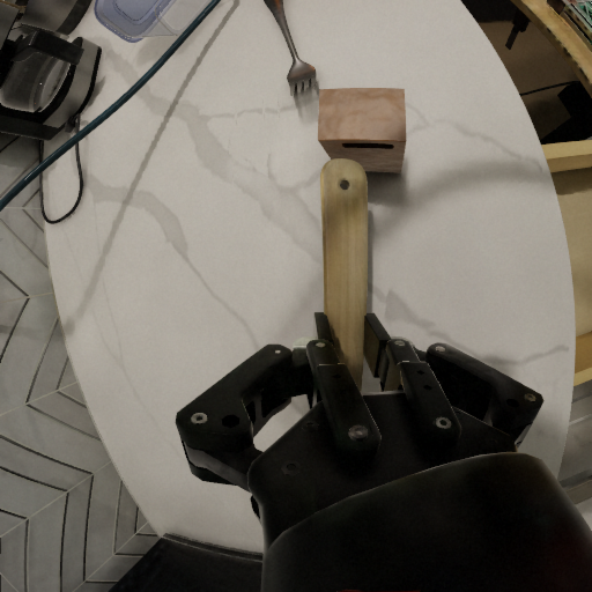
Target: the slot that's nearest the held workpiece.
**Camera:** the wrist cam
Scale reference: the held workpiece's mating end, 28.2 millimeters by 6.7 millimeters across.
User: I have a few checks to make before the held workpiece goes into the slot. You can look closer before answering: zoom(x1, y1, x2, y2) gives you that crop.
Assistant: zoom(220, 130, 450, 360)
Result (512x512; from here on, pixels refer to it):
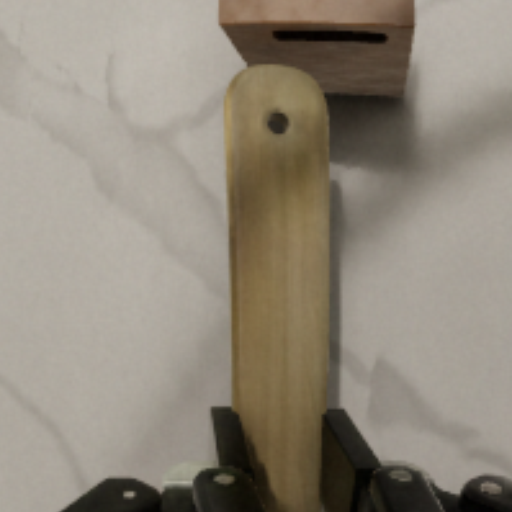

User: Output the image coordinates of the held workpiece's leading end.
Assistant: (274, 66)

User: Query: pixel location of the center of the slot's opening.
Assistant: (329, 35)

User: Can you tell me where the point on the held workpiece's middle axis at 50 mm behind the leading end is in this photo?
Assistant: (277, 244)

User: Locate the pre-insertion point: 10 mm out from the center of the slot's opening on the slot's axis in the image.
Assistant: (329, 71)

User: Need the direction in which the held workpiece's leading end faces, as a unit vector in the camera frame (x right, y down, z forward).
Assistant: [0.01, -1.00, -0.05]

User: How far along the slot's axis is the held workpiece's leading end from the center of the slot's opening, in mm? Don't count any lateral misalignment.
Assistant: 6 mm

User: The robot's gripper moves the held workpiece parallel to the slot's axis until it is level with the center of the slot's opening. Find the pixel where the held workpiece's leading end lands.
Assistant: (274, 45)

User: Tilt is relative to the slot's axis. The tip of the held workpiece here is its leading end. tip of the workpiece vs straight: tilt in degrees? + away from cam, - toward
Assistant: +6°

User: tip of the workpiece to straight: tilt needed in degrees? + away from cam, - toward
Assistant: -6°

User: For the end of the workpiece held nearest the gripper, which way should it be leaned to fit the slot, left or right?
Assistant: left

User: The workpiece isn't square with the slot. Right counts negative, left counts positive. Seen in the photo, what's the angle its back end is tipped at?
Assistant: -4°

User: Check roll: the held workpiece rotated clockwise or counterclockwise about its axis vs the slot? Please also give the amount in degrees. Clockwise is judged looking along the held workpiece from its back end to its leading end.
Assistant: clockwise, 19°

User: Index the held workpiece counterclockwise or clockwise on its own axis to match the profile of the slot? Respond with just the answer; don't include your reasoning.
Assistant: counterclockwise

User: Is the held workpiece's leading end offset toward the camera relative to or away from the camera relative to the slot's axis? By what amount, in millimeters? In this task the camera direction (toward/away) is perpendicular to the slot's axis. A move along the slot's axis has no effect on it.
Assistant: away, 10 mm

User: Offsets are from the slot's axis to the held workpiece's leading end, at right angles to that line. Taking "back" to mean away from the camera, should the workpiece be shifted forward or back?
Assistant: forward
